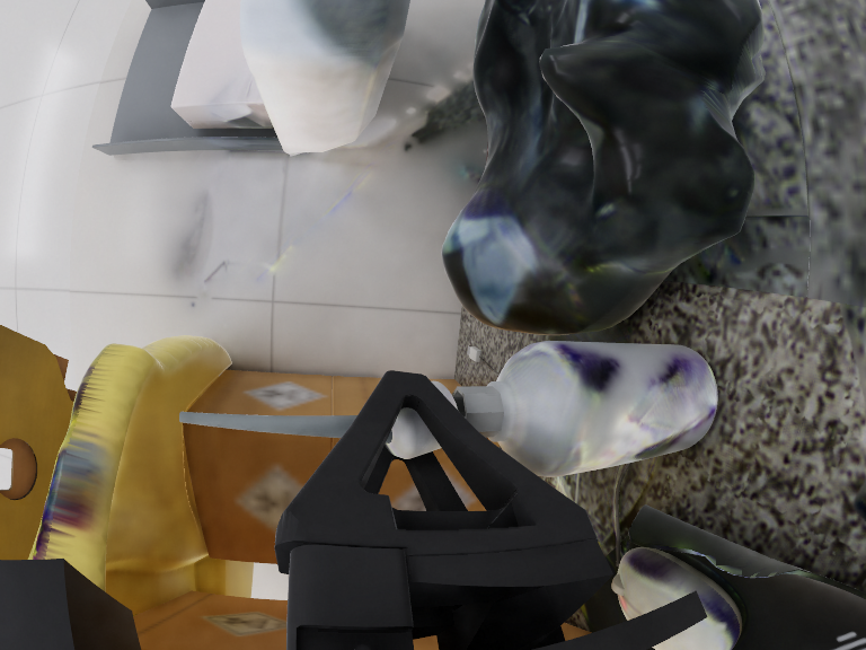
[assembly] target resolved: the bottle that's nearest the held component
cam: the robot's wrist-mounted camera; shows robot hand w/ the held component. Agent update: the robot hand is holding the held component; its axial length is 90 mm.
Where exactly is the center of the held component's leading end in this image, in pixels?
[439, 413]
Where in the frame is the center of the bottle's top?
[457, 413]
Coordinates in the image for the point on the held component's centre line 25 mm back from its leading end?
[379, 430]
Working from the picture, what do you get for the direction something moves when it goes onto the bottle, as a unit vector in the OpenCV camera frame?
[0.96, 0.05, 0.26]
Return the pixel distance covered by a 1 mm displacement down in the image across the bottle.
2.6
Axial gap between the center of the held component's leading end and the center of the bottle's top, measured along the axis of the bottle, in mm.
7.4 mm
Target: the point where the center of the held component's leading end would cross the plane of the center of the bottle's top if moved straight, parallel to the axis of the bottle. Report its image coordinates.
[457, 413]
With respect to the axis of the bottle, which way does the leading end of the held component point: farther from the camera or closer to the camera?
Farther
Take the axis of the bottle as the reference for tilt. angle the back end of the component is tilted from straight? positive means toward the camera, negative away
+17°
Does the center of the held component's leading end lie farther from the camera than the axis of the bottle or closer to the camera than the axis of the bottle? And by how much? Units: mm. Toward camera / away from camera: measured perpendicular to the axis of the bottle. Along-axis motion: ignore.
0.2 mm closer
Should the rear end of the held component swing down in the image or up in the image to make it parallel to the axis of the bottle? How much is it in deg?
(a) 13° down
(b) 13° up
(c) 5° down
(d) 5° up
b
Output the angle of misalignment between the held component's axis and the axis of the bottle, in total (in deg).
22
